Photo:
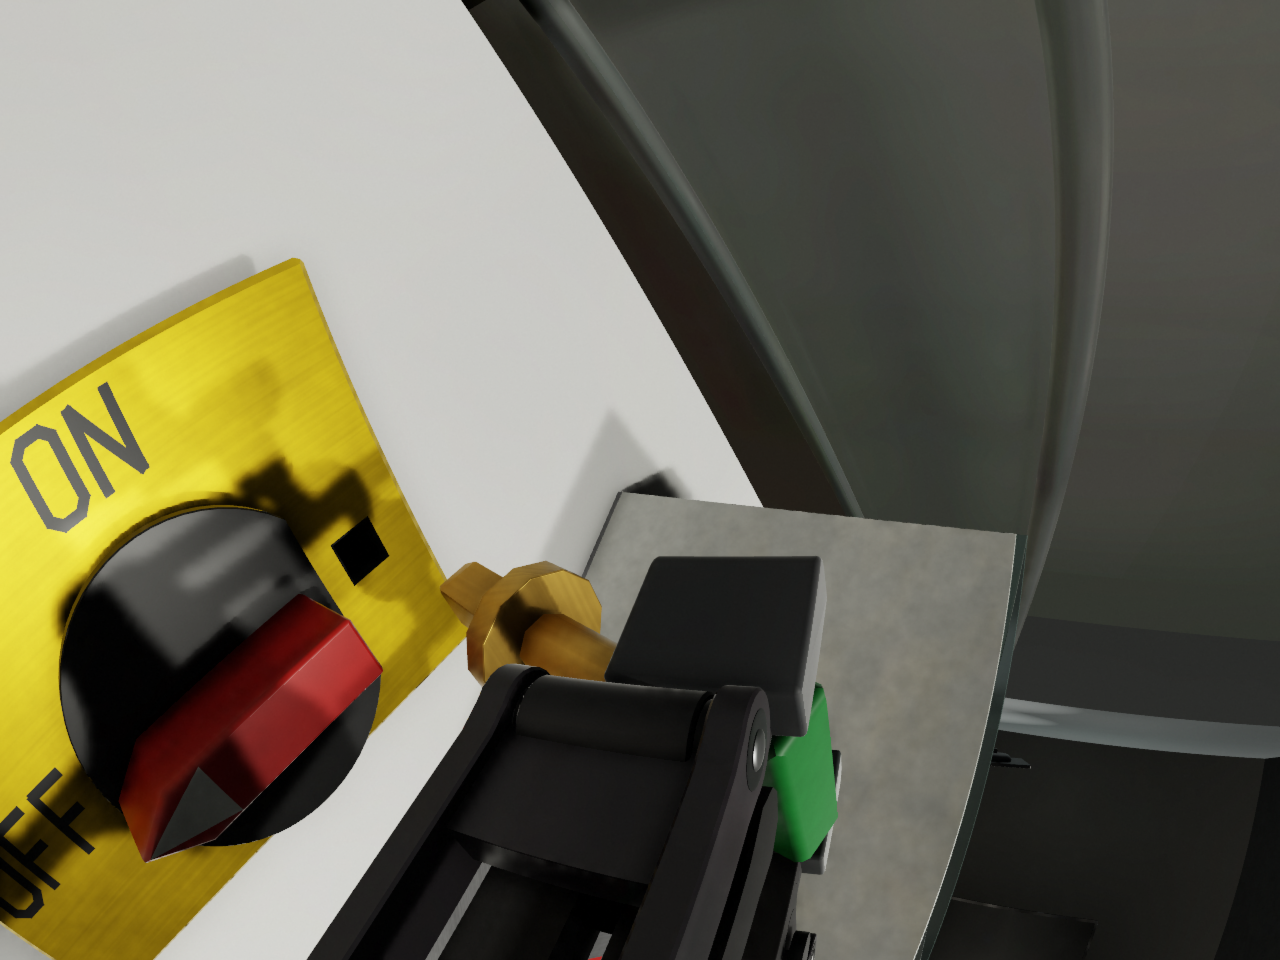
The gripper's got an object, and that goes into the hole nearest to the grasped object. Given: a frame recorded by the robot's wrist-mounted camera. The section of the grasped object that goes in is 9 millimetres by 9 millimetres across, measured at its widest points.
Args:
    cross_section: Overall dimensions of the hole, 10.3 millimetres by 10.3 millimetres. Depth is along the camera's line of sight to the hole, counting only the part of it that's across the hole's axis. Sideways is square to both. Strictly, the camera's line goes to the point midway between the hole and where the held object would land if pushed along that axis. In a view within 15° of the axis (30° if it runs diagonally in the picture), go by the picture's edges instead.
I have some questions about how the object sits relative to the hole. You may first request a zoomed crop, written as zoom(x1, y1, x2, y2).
zoom(240, 400, 660, 820)
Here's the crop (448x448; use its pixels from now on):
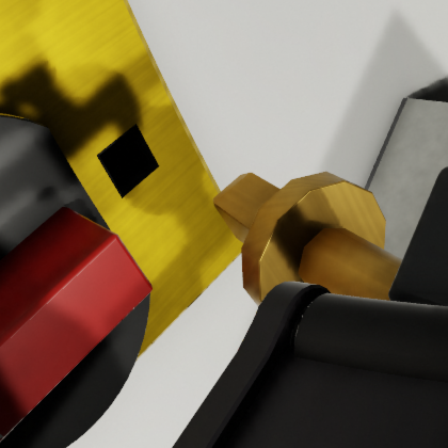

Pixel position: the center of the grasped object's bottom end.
[235, 199]

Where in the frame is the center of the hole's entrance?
[128, 161]

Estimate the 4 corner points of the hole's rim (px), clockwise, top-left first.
[99, 155], [135, 127], [156, 165], [122, 194]

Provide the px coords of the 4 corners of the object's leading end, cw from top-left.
[208, 198], [241, 169], [260, 201], [229, 229]

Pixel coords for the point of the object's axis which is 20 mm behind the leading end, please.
[299, 242]

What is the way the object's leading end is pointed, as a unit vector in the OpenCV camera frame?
[-0.72, -0.20, 0.67]

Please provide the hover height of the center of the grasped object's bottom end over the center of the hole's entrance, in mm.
36.0

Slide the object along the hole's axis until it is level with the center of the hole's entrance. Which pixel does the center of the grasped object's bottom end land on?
[134, 166]

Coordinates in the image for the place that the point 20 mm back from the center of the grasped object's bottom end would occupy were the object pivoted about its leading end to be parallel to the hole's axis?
[314, 224]

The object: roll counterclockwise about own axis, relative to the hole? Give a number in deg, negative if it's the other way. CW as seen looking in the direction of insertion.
5

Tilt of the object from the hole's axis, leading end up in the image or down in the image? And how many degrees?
10° up

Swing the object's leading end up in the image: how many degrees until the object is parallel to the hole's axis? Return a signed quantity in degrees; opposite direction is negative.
-10

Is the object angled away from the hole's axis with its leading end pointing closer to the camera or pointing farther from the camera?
farther

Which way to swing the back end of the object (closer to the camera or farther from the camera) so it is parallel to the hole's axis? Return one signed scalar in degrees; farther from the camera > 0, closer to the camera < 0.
5

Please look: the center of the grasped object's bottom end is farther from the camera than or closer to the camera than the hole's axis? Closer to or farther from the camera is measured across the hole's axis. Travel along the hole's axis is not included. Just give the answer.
farther

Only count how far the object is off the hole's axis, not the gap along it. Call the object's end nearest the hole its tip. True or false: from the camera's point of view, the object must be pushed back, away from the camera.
False
